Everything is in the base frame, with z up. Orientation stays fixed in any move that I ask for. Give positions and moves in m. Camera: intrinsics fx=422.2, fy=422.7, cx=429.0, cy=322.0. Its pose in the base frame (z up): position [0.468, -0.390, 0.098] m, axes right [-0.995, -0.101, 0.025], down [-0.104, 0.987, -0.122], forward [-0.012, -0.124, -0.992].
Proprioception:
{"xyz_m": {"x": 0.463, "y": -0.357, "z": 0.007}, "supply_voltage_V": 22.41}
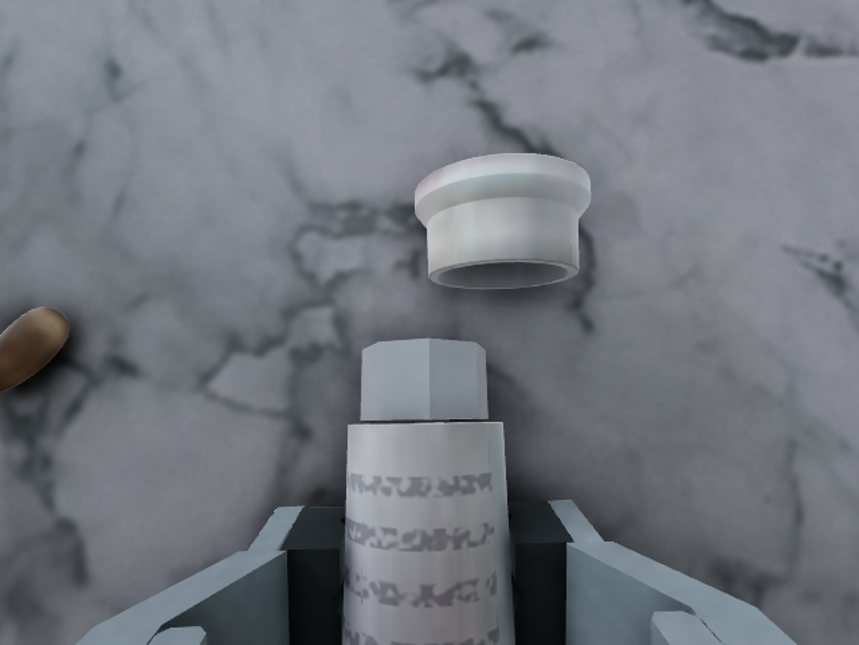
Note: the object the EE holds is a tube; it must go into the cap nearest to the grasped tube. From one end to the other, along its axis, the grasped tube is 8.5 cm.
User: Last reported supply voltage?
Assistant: 22.41 V
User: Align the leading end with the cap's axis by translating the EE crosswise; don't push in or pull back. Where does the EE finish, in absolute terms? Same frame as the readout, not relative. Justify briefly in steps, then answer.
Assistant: Now at {"x": 0.463, "y": -0.357, "z": 0.007}
Move by {"x": -0.015, "y": -0.002, "z": 0.001}
x: 0.463 - 0.015 = 0.448
y: -0.357 - 0.002 = -0.359
z: 0.007 + 0.001 = 0.008
Answer: {"x": 0.448, "y": -0.359, "z": 0.008}
